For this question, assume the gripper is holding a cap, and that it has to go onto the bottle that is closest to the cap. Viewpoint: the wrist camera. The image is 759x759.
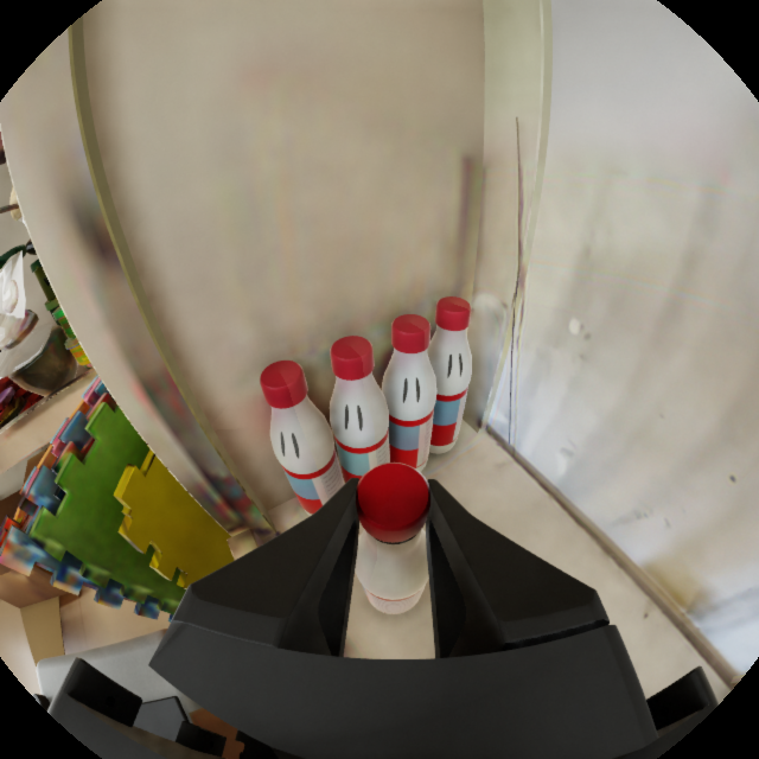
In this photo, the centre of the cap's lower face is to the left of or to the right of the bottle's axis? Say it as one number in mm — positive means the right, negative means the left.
-0.3
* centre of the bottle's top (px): (393, 517)
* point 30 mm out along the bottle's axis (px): (393, 475)
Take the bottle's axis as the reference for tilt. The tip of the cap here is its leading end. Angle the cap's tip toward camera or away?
toward
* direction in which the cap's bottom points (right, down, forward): [0.03, 0.68, 0.73]
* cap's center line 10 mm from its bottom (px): (393, 498)
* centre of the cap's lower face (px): (392, 509)
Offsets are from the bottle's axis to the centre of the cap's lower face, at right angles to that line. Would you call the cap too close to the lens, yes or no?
No
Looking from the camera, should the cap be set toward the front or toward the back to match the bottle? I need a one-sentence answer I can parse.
It should be set toward the front.
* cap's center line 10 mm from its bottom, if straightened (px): (392, 496)
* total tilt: 5 degrees
